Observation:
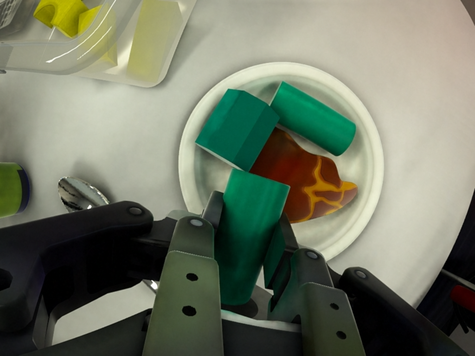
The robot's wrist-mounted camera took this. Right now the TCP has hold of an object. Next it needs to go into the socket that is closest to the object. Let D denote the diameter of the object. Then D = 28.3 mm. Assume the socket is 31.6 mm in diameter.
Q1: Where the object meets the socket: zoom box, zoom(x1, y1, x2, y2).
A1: zoom(110, 140, 320, 350)
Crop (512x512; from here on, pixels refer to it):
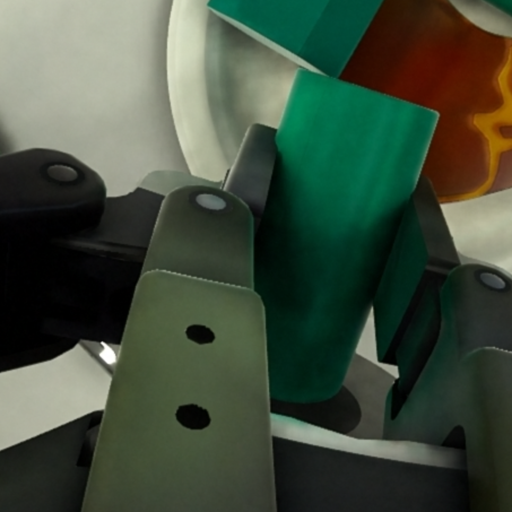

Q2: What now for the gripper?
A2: Shift the object 5 mm right. Then push it straight in.
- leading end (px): [275, 365]
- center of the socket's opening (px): [289, 392]
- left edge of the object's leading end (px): [211, 341]
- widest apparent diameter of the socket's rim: 152 px
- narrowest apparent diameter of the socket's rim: 73 px
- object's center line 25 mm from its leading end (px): [313, 258]
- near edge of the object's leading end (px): [262, 396]
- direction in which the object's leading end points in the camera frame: [-0.31, 0.95, 0.03]
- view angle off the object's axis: 62°
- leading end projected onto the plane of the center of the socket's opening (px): [269, 383]
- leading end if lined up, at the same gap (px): [296, 374]
